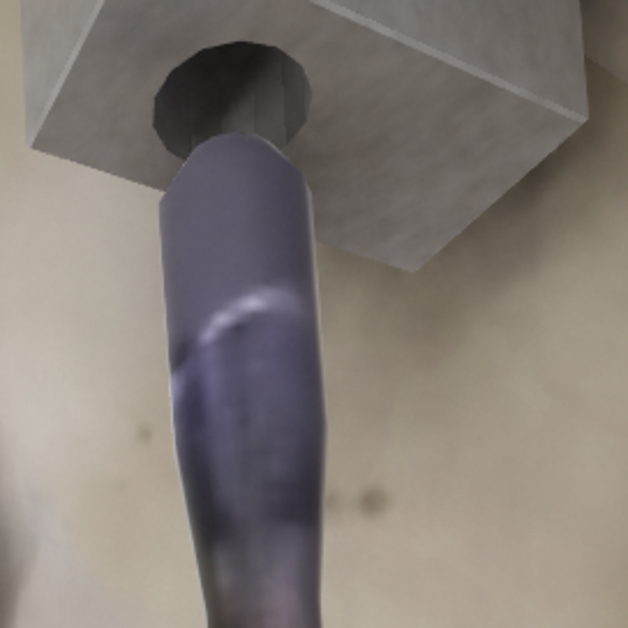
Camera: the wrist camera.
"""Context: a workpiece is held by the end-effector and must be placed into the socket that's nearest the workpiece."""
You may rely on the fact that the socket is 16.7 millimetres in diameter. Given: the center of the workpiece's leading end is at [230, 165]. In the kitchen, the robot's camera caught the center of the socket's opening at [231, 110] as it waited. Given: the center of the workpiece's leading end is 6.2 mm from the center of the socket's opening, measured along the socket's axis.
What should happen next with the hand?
Swing the workpiece's back end 3 degrees nearer to the camera, pivoting on its leading end. Then push it straight in.
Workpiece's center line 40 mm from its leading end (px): [257, 549]
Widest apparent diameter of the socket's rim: 160 px
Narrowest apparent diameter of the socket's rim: 123 px
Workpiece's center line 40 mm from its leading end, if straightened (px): [250, 542]
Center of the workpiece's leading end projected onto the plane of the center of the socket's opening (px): [227, 108]
